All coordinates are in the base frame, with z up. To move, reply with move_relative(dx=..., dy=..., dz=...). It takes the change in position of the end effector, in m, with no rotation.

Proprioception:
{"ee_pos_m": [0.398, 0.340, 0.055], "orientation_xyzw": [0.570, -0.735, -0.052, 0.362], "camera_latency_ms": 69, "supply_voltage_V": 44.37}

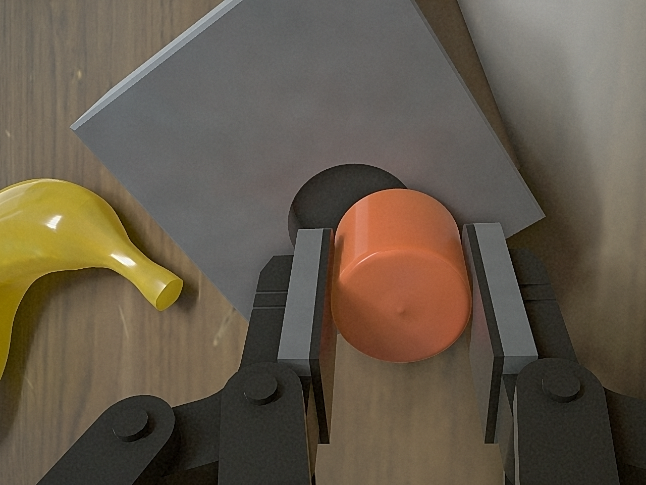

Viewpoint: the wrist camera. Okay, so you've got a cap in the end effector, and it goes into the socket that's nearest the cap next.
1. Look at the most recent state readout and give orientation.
[0.570, -0.735, -0.052, 0.362]
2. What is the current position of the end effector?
[0.398, 0.340, 0.055]
